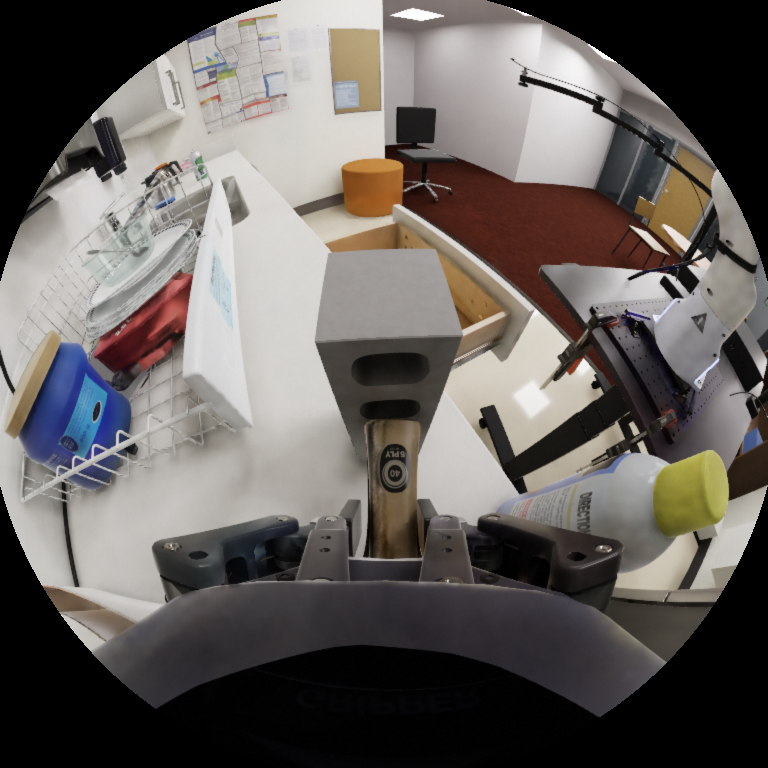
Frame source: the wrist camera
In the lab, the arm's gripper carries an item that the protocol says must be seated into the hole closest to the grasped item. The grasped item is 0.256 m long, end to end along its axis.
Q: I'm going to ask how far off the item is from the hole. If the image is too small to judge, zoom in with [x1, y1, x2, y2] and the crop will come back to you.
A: [280, 340, 510, 570]
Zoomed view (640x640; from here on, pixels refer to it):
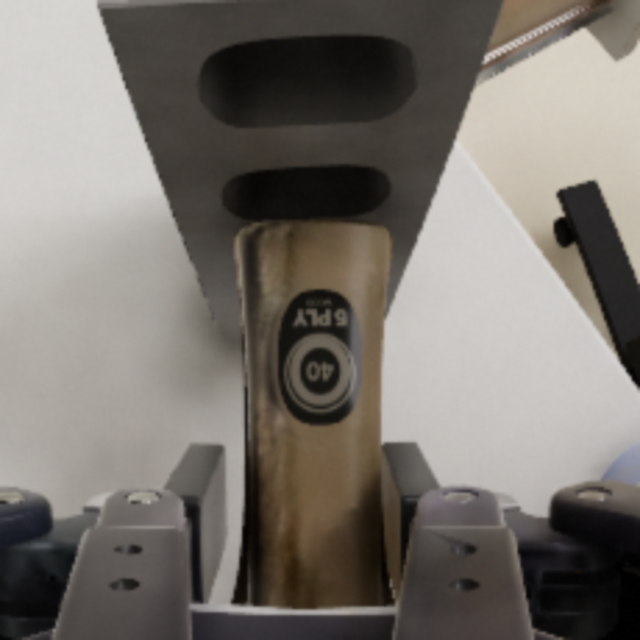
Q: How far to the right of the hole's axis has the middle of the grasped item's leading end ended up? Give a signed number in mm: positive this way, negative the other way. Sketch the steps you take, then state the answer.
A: Leading end at (313,237), hole at (306,195)
Gap along the axis ≈ 4.8 mm
Pushed straight in, it lands at (312,216)
Its miss has a component of 4.3 px to the right
Scale that way ≈ 4.83 px/mm
Offset = 4.3 / 4.83 = 0.9 mm
Final answer: 0.9
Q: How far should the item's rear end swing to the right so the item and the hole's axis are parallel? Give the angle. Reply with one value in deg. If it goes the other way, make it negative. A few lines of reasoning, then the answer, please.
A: Leading end at (313,237)
50 mm back along its center line: (309,477)
If it were straight, that would be at (329,476)
The difference has a component of 19.5 px to the left
At about 5.25 px/mm, that's 19.5 / 5.25 = 3.7 mm
Its rear end leans asin(3.7 / 50) = 4° that way, so its leading end points to the right
Final answer: 4
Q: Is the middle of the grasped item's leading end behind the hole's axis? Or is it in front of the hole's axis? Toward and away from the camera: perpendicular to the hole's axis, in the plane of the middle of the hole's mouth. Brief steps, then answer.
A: Leading end at (313,237), hole at (306,195)
Gap along the axis ≈ 4.8 mm
Pushed straight in, it lands at (312,216)
Its miss has a component of 21.3 px away from the viewer
Scale that way ≈ 1.92 px/mm
Offset = 21.3 / 1.92 = 11.1 mm
Final answer: behind
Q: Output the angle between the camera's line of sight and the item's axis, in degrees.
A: 69
